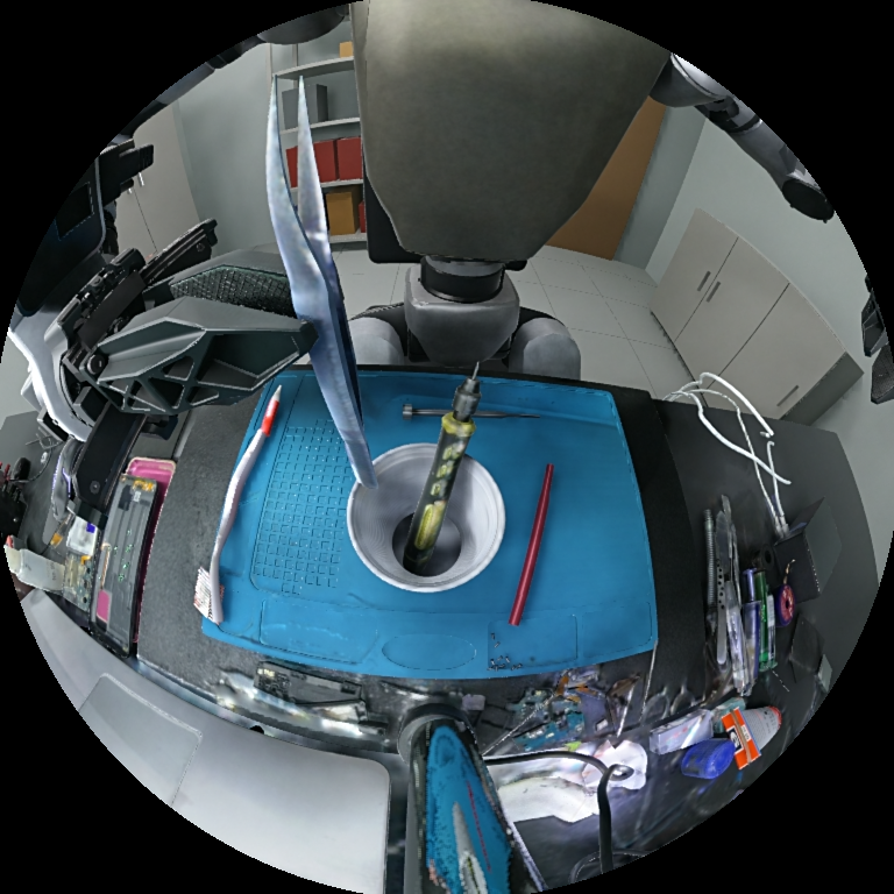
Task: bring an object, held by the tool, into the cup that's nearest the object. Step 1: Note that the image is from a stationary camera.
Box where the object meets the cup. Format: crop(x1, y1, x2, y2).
crop(240, 290, 700, 750)
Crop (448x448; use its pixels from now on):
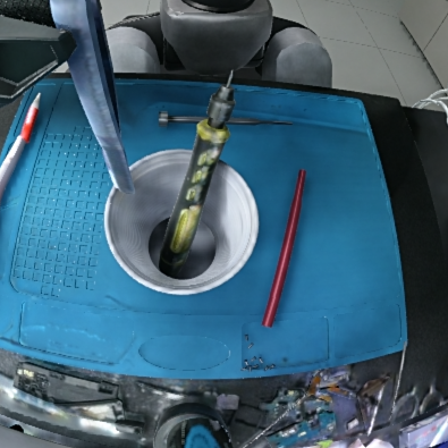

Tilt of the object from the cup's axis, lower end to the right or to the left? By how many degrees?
0.8° left

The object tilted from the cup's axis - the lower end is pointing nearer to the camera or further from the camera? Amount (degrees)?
0.7° further

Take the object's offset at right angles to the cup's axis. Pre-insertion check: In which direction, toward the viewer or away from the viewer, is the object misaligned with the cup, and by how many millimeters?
Away from the viewer, 15.6 mm

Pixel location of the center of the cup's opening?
(181, 215)

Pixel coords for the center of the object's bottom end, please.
(126, 192)

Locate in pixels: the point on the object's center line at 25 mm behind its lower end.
(118, 167)

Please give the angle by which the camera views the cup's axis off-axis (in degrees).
18.6

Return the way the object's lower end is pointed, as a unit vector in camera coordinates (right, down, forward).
[-0.09, 0.50, 0.86]

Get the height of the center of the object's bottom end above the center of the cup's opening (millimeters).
1.6

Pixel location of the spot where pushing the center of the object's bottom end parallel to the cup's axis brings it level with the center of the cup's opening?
(127, 193)
